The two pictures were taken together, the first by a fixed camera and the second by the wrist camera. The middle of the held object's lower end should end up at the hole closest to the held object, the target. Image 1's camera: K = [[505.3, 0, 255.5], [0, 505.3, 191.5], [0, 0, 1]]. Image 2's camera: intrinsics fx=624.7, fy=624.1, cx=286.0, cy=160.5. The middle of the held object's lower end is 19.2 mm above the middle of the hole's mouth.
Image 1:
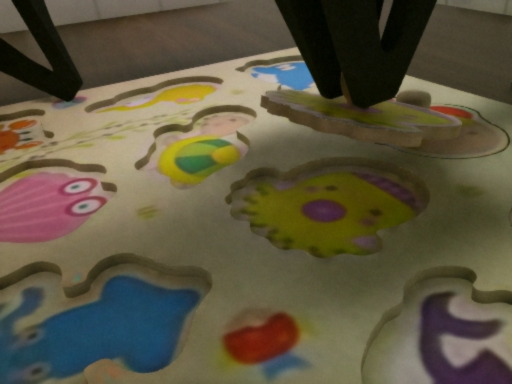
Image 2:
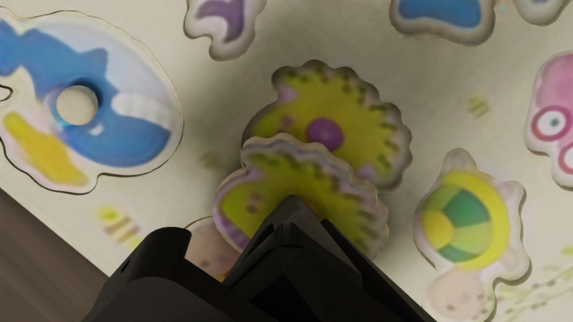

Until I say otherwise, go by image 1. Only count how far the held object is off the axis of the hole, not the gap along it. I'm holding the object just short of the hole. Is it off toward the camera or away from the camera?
It's off away from the camera.

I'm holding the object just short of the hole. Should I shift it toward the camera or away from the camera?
I should shift it toward the camera.

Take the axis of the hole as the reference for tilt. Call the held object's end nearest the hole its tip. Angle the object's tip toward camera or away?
away

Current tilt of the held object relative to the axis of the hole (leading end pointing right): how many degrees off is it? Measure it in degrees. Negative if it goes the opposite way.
-10.3

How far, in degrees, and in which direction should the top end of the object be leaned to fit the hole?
10.3° to the left
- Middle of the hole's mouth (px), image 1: (323, 198)
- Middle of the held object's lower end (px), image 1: (357, 119)
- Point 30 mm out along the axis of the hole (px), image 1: (320, 100)
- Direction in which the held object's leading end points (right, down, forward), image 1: [-0.12, 0.94, 0.33]
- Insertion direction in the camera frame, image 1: [0.09, 0.88, 0.47]
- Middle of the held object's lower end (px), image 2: (299, 207)
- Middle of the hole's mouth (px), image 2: (325, 142)
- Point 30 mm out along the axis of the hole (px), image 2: (324, 184)
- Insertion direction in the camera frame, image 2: [0.06, -0.44, 0.89]
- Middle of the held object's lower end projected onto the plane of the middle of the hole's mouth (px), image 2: (301, 180)
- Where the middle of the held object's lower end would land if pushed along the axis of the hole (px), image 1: (356, 176)

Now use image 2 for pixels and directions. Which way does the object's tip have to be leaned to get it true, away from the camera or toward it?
Away
